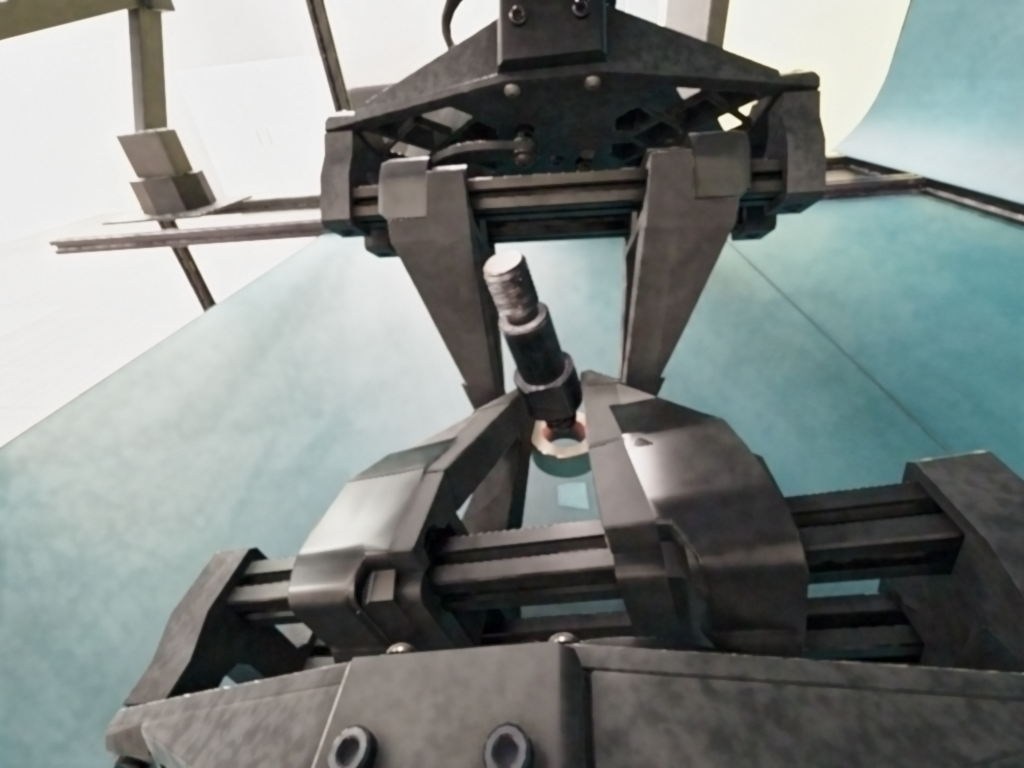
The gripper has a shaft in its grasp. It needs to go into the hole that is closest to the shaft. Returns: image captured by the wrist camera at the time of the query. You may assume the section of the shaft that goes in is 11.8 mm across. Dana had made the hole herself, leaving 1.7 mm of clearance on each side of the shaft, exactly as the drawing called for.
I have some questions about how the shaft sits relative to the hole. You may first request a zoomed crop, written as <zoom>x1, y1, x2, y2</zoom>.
<zoom>480, 330, 680, 530</zoom>
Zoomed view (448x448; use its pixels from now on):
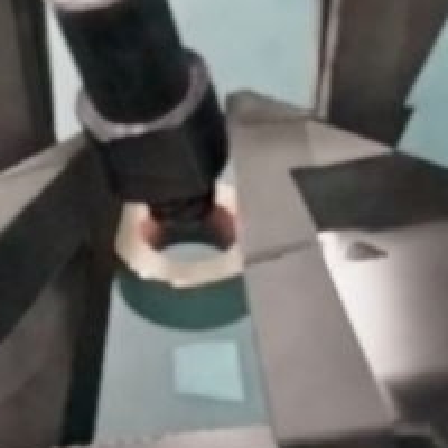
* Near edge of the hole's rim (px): (191, 262)
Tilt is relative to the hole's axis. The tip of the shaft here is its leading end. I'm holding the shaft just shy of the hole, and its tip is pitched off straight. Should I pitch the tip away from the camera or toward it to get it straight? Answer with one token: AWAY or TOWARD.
TOWARD
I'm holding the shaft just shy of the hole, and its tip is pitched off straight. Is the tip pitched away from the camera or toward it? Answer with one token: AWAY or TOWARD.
AWAY
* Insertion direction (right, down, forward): [0.09, 0.82, 0.56]
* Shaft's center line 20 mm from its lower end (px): (151, 119)
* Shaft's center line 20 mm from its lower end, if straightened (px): (179, 98)
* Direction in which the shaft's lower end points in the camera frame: [0.30, 0.67, 0.68]
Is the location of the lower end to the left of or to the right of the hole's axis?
Left
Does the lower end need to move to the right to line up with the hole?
Yes
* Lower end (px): (182, 203)
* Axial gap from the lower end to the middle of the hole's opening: 2.3 mm
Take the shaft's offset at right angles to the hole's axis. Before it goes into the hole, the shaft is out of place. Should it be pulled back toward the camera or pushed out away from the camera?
Pulled back
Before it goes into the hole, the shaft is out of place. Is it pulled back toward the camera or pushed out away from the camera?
Pushed out
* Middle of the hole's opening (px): (190, 228)
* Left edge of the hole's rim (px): (141, 229)
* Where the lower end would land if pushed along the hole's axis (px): (183, 214)
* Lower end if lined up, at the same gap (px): (189, 217)
